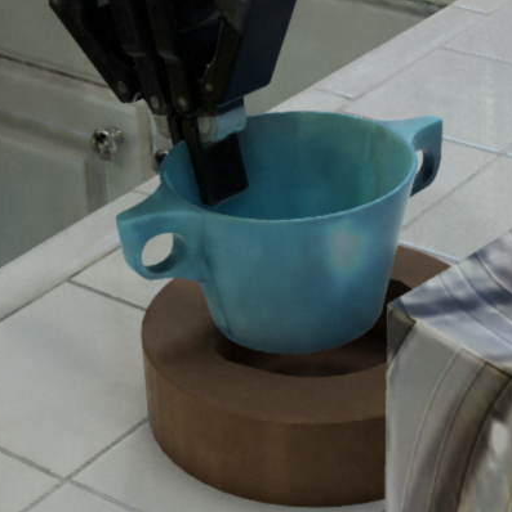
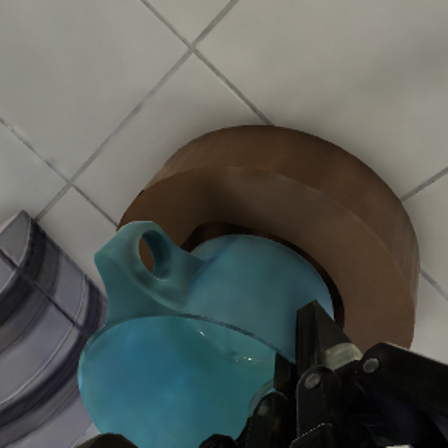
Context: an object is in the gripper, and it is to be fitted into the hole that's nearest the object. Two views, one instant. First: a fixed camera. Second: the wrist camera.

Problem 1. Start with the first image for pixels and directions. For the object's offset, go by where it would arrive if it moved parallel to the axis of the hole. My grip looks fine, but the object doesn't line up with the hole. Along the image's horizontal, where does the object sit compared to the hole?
To the left of it.

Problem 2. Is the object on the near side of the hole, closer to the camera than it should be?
No

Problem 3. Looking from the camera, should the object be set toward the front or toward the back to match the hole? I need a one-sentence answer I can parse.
It should be set toward the front.

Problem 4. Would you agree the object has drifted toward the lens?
No
